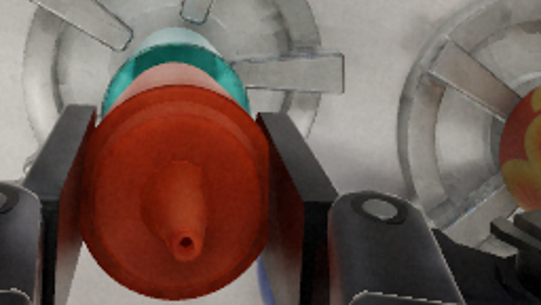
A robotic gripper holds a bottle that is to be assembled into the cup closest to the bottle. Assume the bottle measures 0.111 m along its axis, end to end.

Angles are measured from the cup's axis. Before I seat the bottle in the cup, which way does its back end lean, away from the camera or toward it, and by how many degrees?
Toward the camera, by 9 degrees.
